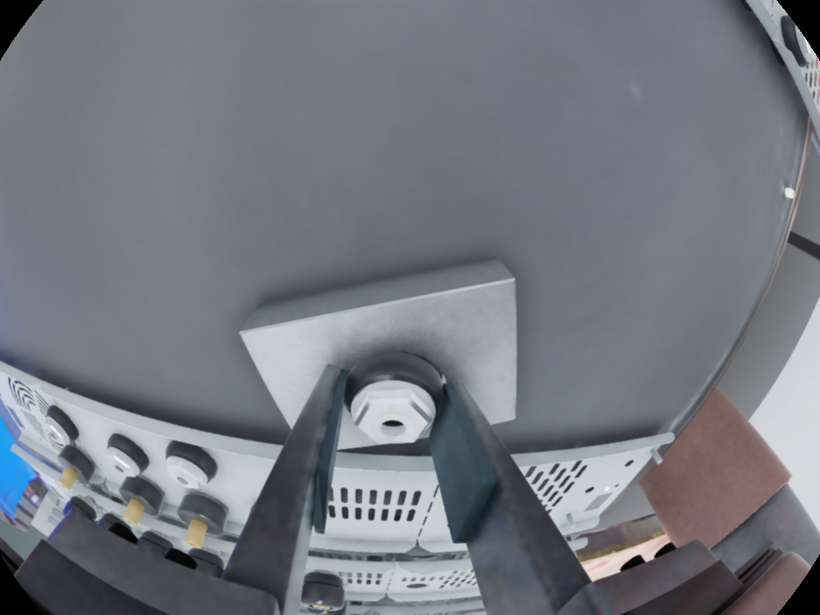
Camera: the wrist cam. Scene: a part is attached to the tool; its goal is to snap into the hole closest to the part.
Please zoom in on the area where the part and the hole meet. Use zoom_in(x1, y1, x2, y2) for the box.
zoom_in(310, 280, 510, 480)
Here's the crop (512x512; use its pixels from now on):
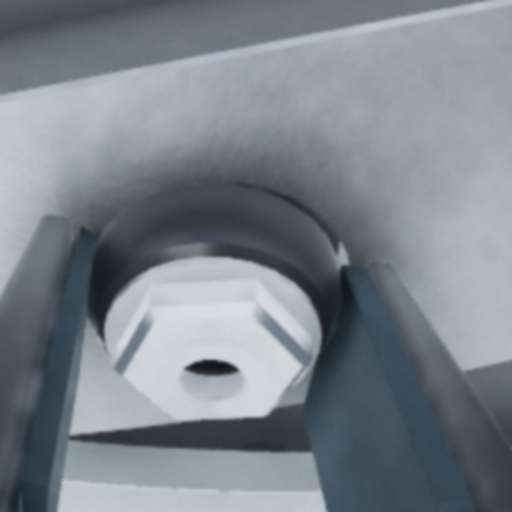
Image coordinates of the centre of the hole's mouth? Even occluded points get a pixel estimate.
(218, 290)
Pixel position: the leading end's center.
(214, 283)
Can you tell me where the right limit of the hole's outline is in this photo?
(350, 284)
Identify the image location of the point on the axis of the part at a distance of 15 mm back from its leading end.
(211, 380)
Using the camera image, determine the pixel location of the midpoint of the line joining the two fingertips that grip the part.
(207, 325)
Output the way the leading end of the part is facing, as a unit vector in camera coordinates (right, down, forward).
[-0.02, -0.49, 0.87]
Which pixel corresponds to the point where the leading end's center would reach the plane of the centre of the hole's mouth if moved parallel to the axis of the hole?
(213, 261)
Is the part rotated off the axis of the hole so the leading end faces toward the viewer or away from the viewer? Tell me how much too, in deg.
toward, 1°
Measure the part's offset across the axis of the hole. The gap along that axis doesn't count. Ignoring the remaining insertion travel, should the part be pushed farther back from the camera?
Yes.
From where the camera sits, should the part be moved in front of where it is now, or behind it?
behind
